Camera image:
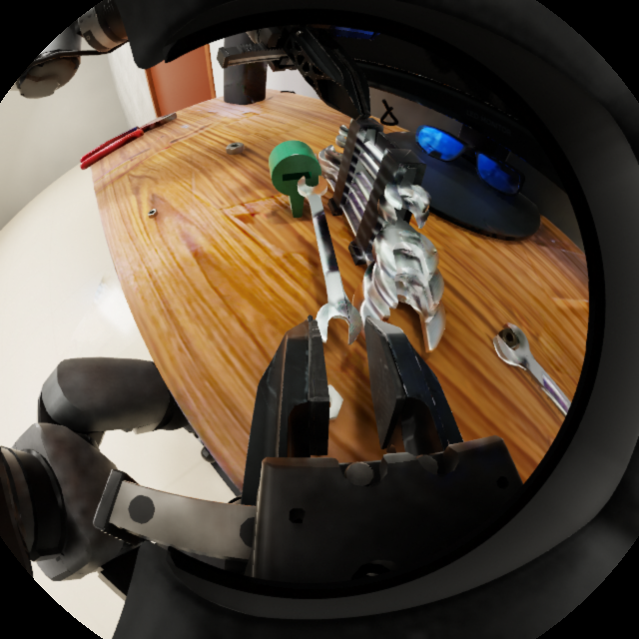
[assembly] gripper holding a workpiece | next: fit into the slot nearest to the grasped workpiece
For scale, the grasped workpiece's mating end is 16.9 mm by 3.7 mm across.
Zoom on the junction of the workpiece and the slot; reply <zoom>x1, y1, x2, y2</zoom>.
<zoom>220, 130, 370, 280</zoom>
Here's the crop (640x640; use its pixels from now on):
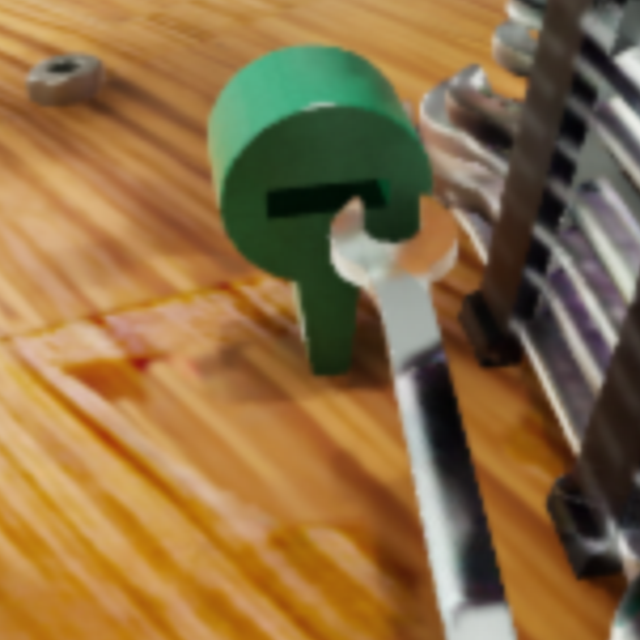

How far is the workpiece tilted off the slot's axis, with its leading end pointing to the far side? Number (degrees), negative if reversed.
-7.4

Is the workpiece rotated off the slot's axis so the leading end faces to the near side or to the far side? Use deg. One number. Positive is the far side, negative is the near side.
-7.4

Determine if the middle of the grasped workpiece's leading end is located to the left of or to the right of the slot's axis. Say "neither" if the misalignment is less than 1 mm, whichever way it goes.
Right

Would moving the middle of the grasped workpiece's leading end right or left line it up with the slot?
Left

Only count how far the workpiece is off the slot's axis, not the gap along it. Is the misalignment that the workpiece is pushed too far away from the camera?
No

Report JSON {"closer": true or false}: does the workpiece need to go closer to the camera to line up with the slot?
{"closer": false}

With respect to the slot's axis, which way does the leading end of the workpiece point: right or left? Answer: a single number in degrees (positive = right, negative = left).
5.8

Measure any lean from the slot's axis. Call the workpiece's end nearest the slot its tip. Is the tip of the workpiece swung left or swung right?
It's swung right.
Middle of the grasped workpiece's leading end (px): [387, 205]
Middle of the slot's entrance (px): [327, 198]
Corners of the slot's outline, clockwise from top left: [265, 190], [388, 178], [388, 206], [267, 219]
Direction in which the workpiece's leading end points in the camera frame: [-0.15, -0.93, 0.34]
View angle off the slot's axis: 31.1°
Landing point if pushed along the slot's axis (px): [371, 165]
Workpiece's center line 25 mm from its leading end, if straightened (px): [427, 304]
